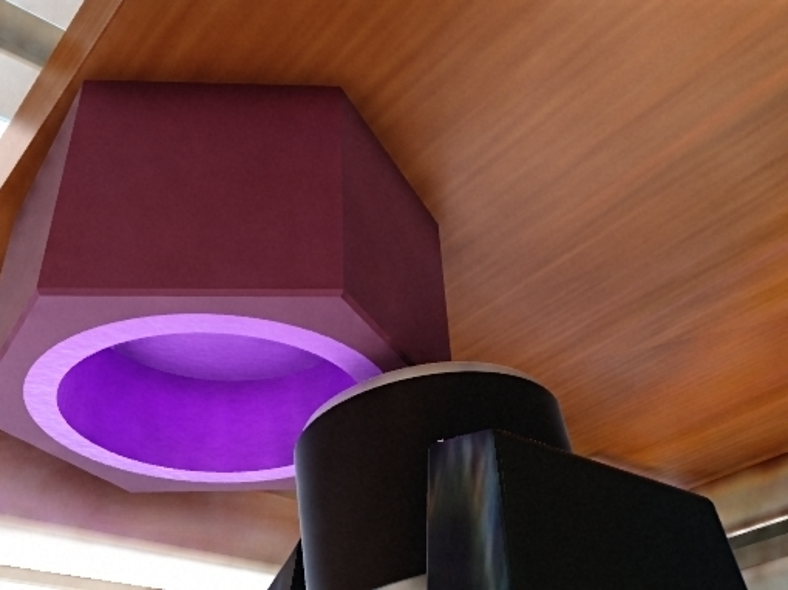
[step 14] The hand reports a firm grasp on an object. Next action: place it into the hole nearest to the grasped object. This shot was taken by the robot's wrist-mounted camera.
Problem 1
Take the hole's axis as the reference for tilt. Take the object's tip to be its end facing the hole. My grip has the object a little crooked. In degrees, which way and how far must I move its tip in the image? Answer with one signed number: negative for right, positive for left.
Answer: -6°

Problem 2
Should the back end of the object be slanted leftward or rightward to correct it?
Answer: It should be slanted leftward.

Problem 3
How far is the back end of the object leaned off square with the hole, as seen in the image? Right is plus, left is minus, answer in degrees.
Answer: 6°

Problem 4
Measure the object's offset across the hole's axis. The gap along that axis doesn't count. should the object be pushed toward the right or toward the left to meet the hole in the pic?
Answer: toward the left

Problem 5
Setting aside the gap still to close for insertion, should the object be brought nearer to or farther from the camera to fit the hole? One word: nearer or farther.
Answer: farther

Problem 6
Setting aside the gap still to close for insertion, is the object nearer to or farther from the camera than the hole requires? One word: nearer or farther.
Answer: nearer
